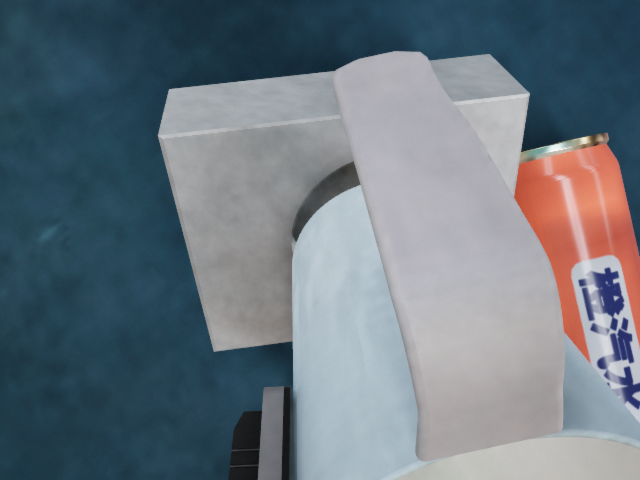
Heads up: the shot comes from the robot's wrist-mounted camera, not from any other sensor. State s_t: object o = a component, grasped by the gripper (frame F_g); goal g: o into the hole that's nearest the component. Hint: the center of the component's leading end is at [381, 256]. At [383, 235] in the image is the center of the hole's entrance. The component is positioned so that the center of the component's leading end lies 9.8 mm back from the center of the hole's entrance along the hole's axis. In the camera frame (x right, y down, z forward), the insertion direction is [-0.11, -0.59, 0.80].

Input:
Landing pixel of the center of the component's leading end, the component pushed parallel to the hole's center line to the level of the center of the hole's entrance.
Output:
[376, 239]
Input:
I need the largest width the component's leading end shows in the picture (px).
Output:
180 px
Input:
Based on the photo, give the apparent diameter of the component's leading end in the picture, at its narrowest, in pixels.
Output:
140 px
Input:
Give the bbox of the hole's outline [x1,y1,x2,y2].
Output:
[291, 153, 473, 303]
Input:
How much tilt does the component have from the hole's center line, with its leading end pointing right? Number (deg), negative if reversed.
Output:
-1
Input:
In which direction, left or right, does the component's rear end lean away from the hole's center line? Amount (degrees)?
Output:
Right, 1 degree
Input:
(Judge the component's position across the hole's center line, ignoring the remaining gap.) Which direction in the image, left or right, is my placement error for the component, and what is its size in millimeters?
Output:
Left, 2.9 mm
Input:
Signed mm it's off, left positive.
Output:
2.9 mm
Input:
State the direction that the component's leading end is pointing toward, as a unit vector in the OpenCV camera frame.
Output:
[-0.13, -0.57, 0.81]
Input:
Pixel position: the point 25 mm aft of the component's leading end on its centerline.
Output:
[399, 303]
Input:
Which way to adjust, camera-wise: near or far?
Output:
Near.
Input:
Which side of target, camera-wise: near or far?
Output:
Far.
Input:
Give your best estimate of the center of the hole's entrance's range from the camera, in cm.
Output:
21.2 cm
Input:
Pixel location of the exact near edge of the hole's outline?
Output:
[358, 159]
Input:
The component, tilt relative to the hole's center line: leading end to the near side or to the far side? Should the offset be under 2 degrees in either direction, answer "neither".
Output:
neither
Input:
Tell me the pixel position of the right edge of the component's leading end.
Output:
[468, 226]
